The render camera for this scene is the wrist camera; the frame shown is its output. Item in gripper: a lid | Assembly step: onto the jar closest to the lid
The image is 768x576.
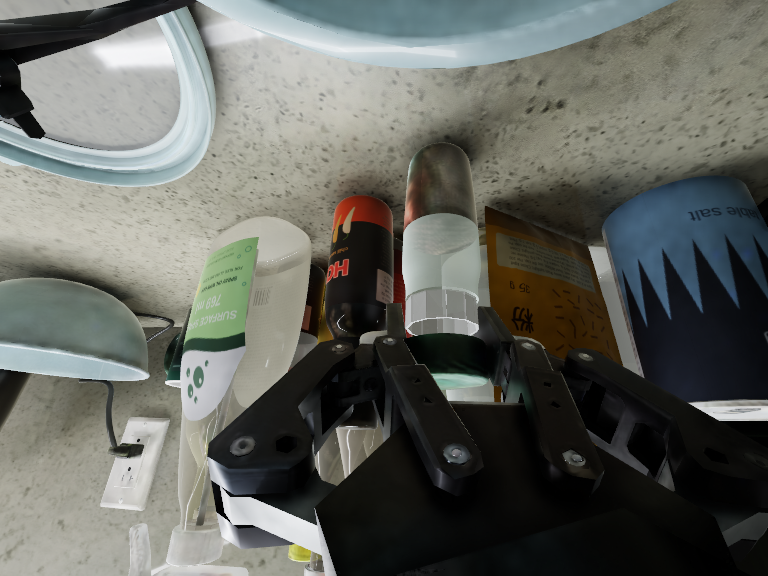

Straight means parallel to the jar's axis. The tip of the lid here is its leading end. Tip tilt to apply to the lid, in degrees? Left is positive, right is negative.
-1.7°

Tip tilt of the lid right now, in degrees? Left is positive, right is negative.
+1.7°

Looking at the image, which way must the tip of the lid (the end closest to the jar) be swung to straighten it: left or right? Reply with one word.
right

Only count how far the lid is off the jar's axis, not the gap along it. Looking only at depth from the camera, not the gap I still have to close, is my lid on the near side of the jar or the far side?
It's on the near side.

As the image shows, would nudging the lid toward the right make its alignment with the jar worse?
No
